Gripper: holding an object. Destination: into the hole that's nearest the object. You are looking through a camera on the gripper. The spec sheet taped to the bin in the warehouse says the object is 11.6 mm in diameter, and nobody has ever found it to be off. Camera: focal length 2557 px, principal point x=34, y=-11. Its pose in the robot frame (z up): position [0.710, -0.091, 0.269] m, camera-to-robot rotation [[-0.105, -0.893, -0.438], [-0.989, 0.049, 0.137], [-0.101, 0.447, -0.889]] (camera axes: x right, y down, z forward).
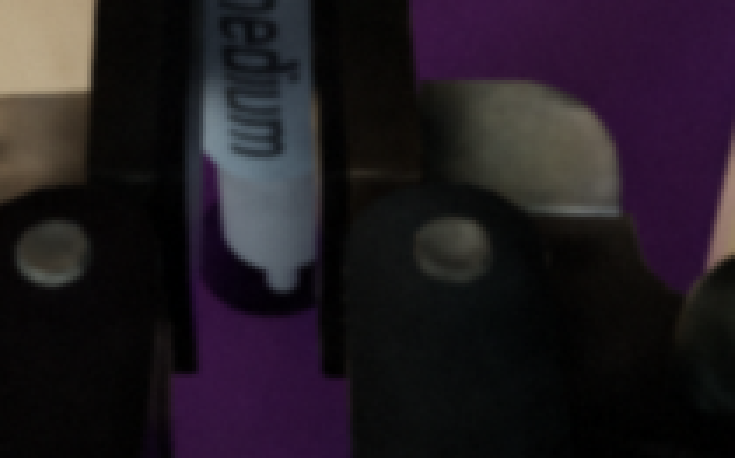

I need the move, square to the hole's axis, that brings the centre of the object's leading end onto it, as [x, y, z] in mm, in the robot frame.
[1.8, 0.8, -3.6]

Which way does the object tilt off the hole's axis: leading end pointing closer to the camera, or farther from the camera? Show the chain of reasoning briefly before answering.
Leading end at x=283, y=285
30 mm back along its center line: x=268, y=62
If it were straight, that would be at x=258, y=82
The difference has a component of 18.9 px farther from the camera
At about 10.65 px/mm, that's 18.9 / 10.65 = 1.8 mm
Its rear end leans asin(1.8 / 30) = 3° that way, so its leading end points closer to the camera
So: closer

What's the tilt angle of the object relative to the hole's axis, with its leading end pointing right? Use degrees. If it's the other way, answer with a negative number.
-2

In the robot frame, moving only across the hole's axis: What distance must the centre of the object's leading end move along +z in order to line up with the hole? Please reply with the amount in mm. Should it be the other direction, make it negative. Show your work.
Move right ≈ -0.4 mm, along [0.04, -1.00, -0.08]
Move farther from the camera ≈ 4.1 mm, along [0.44, 0.09, -0.89]
z: -0.4 × -0.08 + 4.1 × -0.89 = -3.6 mm
So: -3.6

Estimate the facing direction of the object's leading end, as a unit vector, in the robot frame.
[-0.92, 0.03, -0.38]

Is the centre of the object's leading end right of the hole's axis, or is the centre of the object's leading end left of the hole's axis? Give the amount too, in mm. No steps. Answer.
right, 0.4 mm

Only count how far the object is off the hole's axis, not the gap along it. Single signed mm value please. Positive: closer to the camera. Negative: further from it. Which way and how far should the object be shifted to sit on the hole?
-4.1

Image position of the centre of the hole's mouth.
x=273, y=246

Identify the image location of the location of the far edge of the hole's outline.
x=265, y=179

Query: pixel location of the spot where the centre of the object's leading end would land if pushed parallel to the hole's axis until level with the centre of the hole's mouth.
x=283, y=286
